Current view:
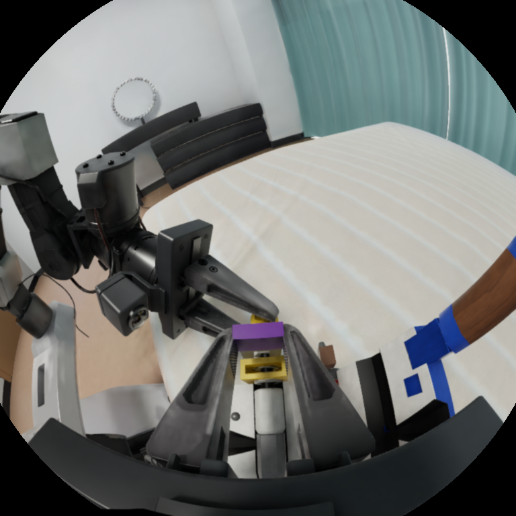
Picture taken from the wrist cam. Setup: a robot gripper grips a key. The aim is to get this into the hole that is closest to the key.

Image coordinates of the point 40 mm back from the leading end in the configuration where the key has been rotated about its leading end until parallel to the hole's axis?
(244, 333)
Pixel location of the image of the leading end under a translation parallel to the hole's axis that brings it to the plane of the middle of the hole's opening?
(264, 358)
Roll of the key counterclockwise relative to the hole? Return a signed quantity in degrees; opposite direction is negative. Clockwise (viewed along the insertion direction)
1
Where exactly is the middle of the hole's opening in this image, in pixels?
(263, 368)
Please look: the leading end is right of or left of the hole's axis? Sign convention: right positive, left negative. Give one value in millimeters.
0.8
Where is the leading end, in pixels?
(261, 356)
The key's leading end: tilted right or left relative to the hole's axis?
Left
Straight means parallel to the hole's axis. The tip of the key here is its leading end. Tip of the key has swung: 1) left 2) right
1
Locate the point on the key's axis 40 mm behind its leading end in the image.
(258, 332)
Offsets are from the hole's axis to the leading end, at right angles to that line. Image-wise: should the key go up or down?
Down
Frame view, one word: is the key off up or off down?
up
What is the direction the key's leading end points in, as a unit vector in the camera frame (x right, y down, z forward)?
[0.06, 0.69, 0.72]
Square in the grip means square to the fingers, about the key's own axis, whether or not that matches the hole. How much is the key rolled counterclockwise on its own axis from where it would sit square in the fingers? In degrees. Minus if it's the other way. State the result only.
1
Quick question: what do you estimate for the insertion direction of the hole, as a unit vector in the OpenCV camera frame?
[0.23, 0.67, 0.71]
